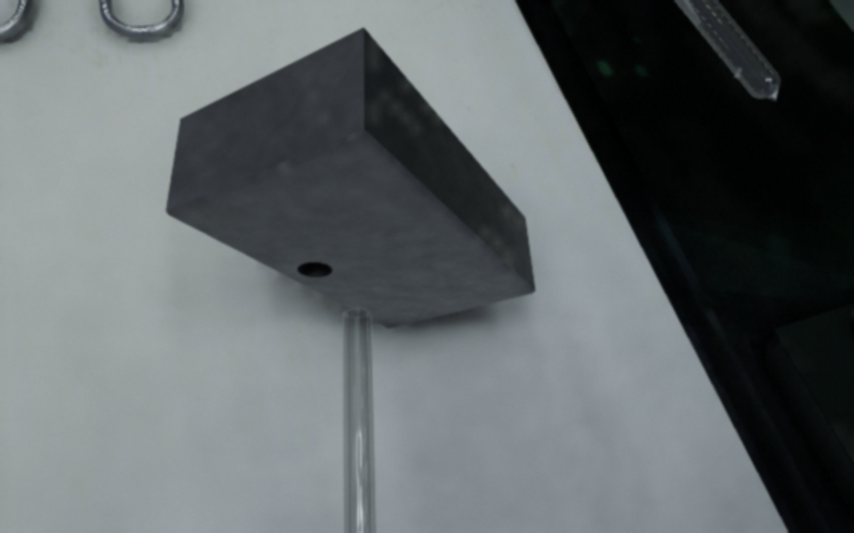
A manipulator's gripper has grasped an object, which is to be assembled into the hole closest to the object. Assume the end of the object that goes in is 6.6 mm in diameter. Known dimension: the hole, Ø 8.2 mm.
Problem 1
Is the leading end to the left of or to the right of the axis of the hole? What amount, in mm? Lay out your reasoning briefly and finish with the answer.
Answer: Leading end at (357, 313), hole at (314, 269)
Gap along the axis ≈ 10.7 mm
Pushed straight in, it lands at (357, 272)
Its miss has a component of 42.1 px right
Scale that way ≈ 4.21 px/mm
Offset = 42.1 / 4.21 = 10.0 mm
Final answer: Right, 10.0 mm
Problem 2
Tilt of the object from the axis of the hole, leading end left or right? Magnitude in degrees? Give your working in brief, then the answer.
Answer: Leading end at (357, 313)
30 mm back along its center line: (358, 444)
If it were straight, that would be at (356, 444)
The difference has a component of 1.8 px right
At about 4.71 px/mm, that's 1.8 / 4.71 = 0.4 mm
Its rear end leans asin(0.4 / 30) = 1° that way, so its leading end points left
Final answer: Left, 1 degree
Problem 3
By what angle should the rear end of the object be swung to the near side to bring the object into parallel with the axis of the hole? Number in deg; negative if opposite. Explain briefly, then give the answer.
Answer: Leading end at (357, 313)
30 mm back along its center line: (358, 444)
If it were straight, that would be at (356, 444)
The difference has a component of 0.1 px to the far side
At about 0.85 px/mm, that's 0.1 / 0.85 = 0.1 mm
Its rear end leans asin(0.1 / 30) = 0° that way
Final answer: 0
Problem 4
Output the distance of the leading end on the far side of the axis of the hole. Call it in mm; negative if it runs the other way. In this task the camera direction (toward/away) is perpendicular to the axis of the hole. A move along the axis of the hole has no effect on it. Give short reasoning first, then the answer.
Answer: Leading end at (357, 313), hole at (314, 269)
Gap along the axis ≈ 10.7 mm
Pushed straight in, it lands at (357, 272)
Its miss has a component of 1.5 px to the far side
Scale that way ≈ 1.79 px/mm
Offset = 1.5 / 1.79 = 0.8 mm
Final answer: 0.8
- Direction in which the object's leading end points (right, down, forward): [-0.06, -0.90, 0.43]
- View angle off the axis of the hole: 64 degrees
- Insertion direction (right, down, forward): [-0.05, -0.90, 0.43]
